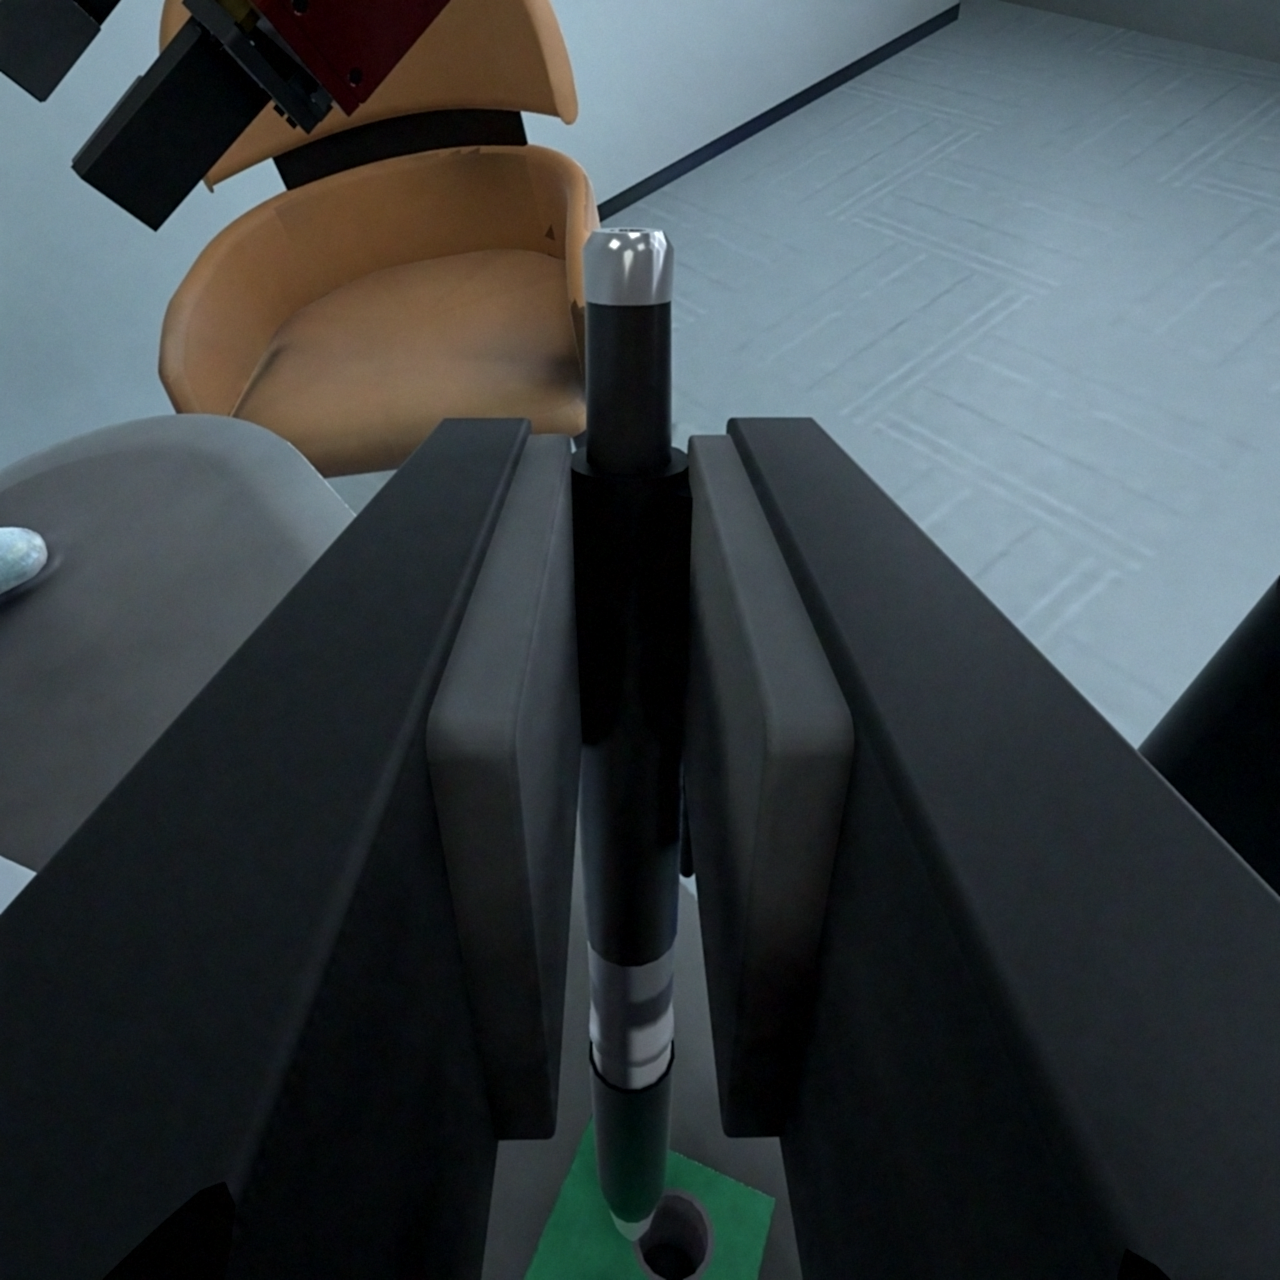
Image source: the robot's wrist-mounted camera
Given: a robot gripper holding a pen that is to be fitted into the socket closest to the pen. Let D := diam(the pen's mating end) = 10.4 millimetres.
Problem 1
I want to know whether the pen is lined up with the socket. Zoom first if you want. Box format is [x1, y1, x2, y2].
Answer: [500, 1000, 780, 1280]
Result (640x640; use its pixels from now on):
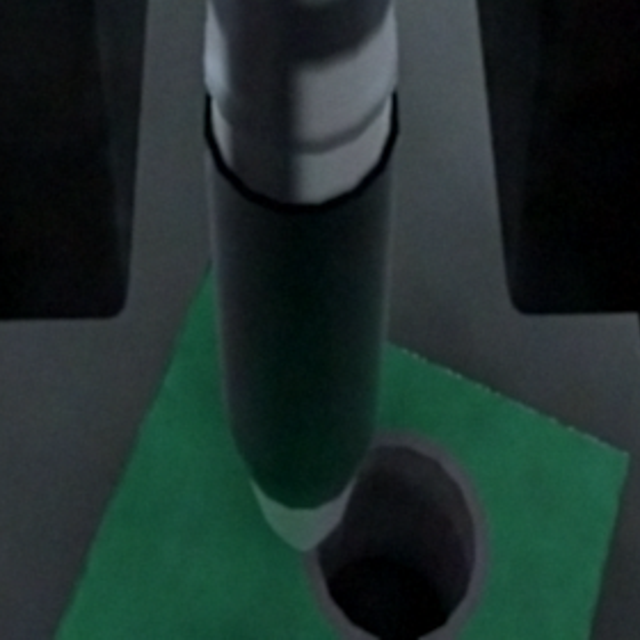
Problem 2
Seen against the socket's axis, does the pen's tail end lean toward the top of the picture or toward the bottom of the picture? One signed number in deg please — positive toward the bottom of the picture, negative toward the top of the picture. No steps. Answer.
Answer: -7
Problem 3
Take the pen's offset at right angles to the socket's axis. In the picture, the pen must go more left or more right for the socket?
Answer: More right
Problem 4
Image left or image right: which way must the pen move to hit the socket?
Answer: Image right
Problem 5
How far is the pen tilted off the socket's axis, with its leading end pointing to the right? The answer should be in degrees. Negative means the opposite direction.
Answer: 1
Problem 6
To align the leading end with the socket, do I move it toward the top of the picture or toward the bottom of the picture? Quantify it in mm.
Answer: up, 0.4 mm
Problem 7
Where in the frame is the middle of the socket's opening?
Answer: (395, 540)
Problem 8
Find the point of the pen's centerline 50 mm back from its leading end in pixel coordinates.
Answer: (301, 134)
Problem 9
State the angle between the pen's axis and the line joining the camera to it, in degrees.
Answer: 21°
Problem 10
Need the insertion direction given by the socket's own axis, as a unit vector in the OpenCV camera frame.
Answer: [-0.02, 0.77, 0.63]
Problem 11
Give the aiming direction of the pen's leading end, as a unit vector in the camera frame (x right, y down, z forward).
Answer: [0.00, 0.85, 0.53]
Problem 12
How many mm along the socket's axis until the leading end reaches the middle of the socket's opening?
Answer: Can't tell exactly from nearly end-on: about 0 to 7 mm. A look from the side would settle it.
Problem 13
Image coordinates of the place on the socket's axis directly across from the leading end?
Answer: (398, 523)
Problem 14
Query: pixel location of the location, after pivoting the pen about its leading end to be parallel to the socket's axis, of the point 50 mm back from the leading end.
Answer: (318, 260)
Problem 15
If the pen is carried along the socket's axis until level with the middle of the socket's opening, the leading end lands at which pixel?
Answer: (302, 547)
